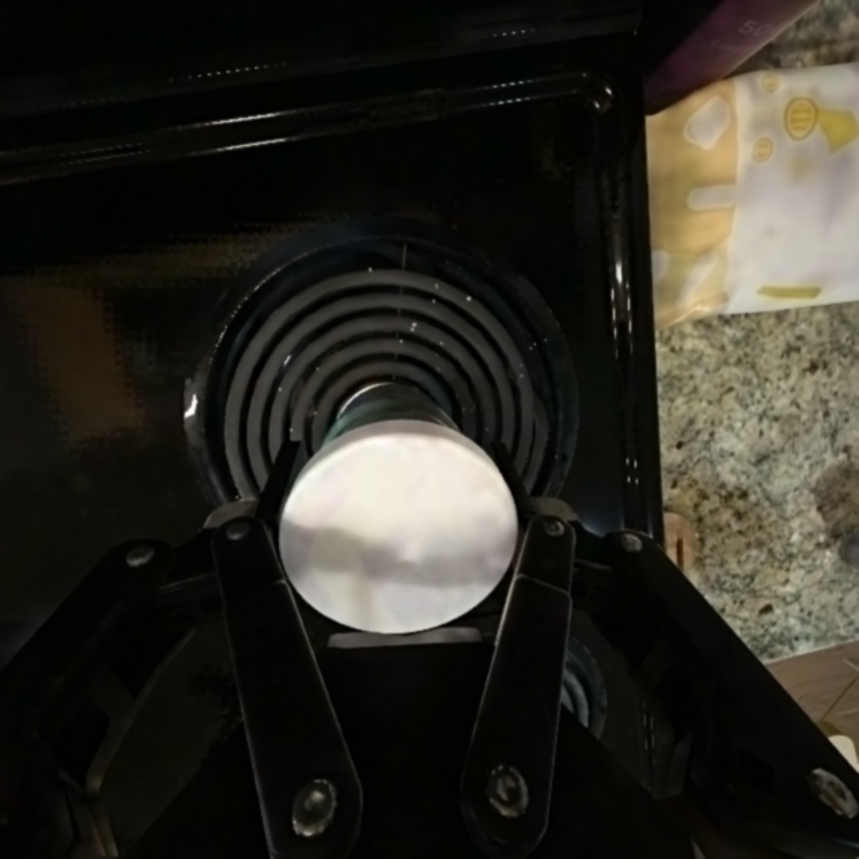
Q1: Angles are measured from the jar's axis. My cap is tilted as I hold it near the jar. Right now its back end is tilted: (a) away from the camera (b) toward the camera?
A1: a
